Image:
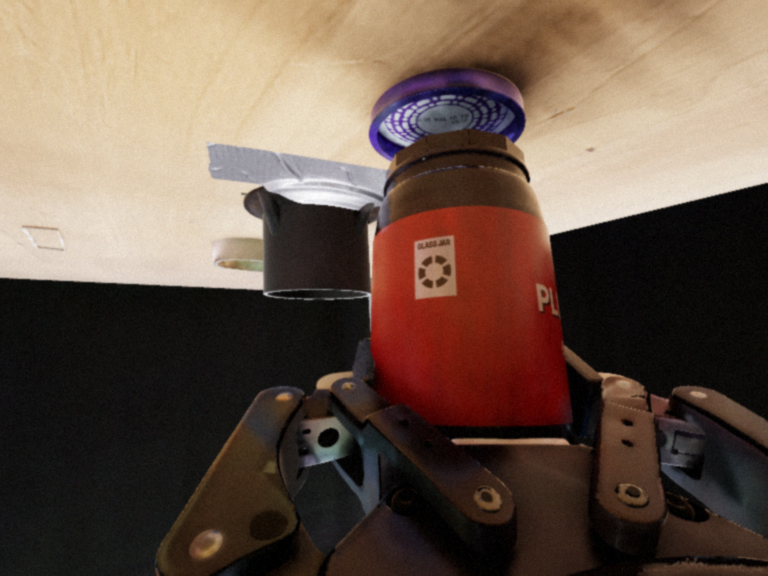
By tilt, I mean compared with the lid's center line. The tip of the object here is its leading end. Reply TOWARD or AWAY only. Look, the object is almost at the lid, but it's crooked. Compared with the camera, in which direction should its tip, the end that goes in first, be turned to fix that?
TOWARD
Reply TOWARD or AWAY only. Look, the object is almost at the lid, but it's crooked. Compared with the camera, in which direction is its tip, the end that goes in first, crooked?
AWAY
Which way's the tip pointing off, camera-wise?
Away from the camera.
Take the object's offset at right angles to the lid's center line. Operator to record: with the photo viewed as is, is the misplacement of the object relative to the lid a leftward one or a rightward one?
Rightward
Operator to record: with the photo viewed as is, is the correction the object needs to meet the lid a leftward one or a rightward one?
Leftward
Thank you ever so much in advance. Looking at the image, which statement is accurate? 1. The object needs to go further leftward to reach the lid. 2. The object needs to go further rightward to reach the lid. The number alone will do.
1
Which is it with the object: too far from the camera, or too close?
Too far from the camera, 5.2 mm.
